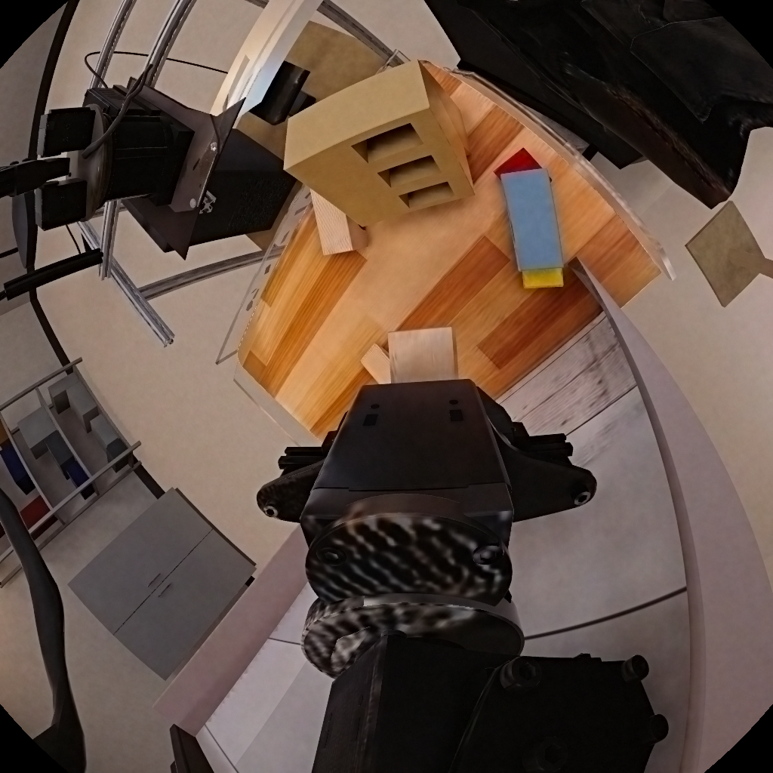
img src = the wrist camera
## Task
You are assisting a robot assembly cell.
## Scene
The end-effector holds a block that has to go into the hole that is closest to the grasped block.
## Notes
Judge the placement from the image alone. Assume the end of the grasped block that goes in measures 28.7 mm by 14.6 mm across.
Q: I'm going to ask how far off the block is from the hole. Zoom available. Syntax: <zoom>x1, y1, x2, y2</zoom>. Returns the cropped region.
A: <zoom>250, 70, 590, 410</zoom>
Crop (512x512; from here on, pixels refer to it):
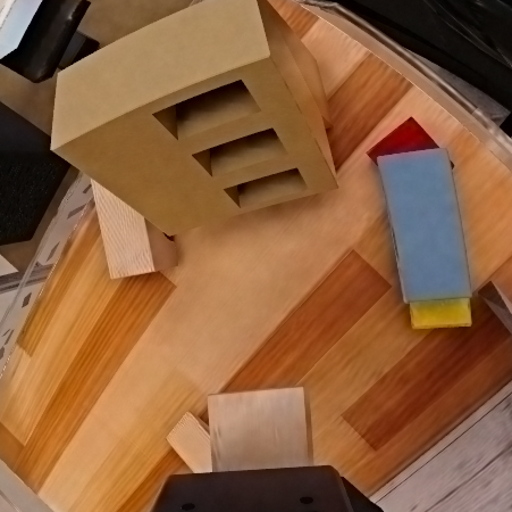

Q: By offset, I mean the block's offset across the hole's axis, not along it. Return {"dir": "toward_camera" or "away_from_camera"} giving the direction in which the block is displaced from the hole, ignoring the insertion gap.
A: {"dir": "toward_camera"}

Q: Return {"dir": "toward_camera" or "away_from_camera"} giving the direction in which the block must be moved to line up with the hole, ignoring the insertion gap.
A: {"dir": "away_from_camera"}

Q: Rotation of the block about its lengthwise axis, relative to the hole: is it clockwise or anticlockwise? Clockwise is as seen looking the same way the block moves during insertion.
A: Clockwise

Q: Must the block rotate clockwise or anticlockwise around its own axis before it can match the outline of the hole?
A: Anticlockwise
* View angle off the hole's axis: 51°
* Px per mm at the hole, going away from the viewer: 1.6
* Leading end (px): [259, 390]
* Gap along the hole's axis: 90.4 mm
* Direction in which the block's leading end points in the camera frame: [-0.07, -0.99, -0.07]

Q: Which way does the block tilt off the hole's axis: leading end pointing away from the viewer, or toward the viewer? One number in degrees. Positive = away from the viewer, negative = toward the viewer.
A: -7

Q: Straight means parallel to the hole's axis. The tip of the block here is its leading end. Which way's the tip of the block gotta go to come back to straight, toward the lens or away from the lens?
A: Away

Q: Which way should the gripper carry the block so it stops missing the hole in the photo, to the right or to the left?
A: It should carry it to the right.

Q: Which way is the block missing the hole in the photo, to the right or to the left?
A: It's missing it to the left.
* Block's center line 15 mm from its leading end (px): [263, 440]

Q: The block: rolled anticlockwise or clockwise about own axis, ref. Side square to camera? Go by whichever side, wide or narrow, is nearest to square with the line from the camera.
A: Anticlockwise
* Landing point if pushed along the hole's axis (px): [231, 149]
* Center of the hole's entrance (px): [240, 153]
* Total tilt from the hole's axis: 7°
